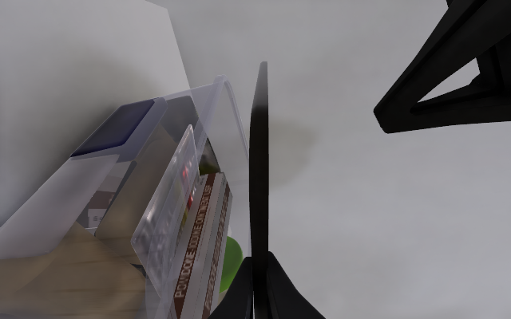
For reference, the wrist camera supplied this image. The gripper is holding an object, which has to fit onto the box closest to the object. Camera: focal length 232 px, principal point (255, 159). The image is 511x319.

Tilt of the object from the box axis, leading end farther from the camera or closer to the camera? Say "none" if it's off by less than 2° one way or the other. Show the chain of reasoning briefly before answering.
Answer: If it were straight, the object would be seen about 83° from end-on
It's seen about 88° from end-on
Its back end leans 88 - 83 = 5° farther from the camera, so its leading end points closer to the camera
=> Closer
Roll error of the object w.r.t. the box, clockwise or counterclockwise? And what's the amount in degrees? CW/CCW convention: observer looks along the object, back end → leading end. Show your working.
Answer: Across its leading end, its midline runs from (257, 75) to (260, 231)
Matched to the box, that would run from (256, 80) to (260, 220)
So it's rolled about 11° clockwise
=> 11° clockwise
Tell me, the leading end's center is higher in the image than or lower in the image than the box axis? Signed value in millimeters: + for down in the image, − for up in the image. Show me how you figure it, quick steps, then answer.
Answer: Leading end at (259, 167), box at (237, 199)
Gap along the axis ≈ 16.3 mm
Pushed straight on, it lands at (237, 170)
Its miss has a component of 28.8 px up in the image
Scale that way ≈ 1.39 px/mm
Offset = 28.8 / 1.39 = 20.7 mm
=> -20.7
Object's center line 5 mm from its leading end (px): (265, 167)
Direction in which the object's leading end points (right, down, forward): [-1.00, 0.00, 0.05]
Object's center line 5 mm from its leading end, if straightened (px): (265, 166)
